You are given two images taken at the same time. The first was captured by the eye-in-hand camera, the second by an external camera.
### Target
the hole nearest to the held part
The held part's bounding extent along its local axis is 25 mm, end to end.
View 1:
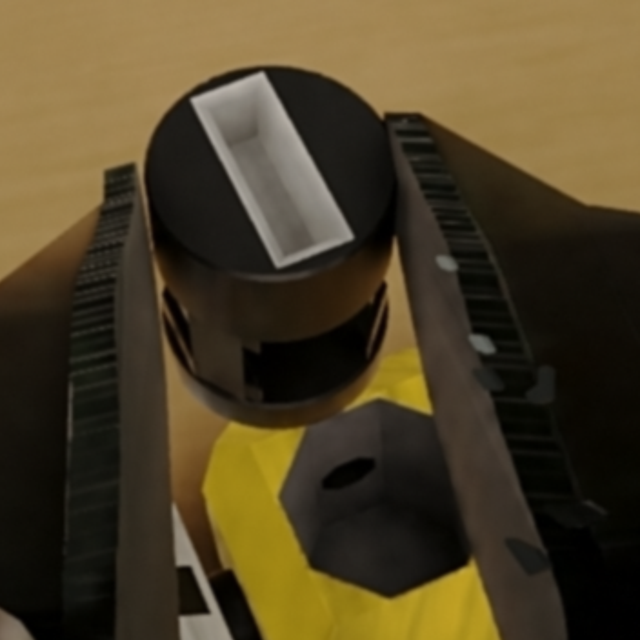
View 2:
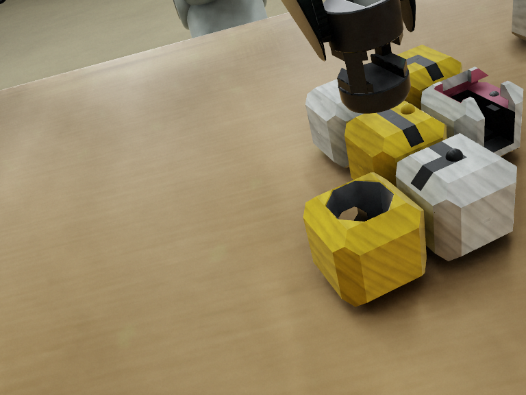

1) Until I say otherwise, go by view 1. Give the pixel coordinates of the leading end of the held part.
(275, 338)
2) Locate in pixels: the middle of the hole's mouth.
(384, 492)
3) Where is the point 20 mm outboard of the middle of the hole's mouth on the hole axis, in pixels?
(378, 397)
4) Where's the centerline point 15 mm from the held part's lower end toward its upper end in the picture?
(272, 243)
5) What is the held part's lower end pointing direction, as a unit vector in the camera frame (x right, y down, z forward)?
[0.10, 0.57, 0.81]
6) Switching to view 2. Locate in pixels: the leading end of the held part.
(376, 98)
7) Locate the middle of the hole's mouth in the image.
(359, 199)
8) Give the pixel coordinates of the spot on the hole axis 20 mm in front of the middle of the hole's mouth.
(350, 139)
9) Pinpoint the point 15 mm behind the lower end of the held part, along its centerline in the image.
(366, 41)
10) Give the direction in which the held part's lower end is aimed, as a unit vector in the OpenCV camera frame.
[0.27, 0.78, 0.57]
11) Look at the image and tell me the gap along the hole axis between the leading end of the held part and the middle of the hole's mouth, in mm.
30.4 mm
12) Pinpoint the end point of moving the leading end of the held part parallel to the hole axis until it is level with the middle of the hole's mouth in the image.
(387, 195)
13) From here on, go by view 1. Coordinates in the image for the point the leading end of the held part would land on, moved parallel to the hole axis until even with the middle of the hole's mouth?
(298, 491)
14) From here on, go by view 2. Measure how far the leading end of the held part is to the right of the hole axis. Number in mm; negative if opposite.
7.7
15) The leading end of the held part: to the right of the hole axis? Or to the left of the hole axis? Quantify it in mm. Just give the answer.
Right, 7.7 mm
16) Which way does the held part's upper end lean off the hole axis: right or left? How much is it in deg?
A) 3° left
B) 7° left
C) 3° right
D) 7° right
A
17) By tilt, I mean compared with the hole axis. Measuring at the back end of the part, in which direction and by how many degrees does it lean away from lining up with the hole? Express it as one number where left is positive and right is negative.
+3°
